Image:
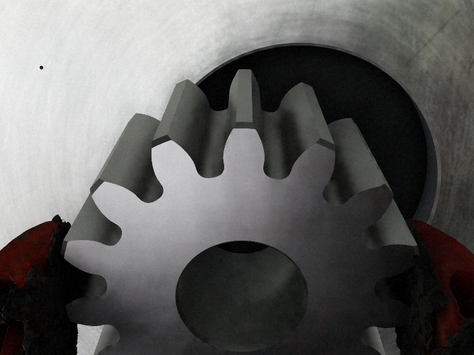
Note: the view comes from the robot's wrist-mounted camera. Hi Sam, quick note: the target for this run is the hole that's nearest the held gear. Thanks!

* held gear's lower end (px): [243, 209]
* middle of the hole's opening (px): [296, 193]
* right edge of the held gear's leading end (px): [380, 200]
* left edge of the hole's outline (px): [154, 201]
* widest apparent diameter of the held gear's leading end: 276 px
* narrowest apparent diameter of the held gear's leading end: 250 px
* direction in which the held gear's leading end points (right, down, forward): [-0.03, -0.49, 0.87]
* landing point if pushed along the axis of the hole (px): [244, 173]

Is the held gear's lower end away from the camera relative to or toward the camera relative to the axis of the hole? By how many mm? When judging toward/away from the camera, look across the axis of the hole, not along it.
toward, 4.4 mm

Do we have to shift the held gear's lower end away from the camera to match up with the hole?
yes

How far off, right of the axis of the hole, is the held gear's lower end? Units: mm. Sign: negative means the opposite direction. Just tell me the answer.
-9.0

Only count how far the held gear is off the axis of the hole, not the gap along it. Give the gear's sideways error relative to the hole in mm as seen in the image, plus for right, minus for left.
-9.0 mm

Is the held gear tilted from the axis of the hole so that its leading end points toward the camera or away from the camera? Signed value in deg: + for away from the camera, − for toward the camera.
0
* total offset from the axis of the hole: 10.0 mm
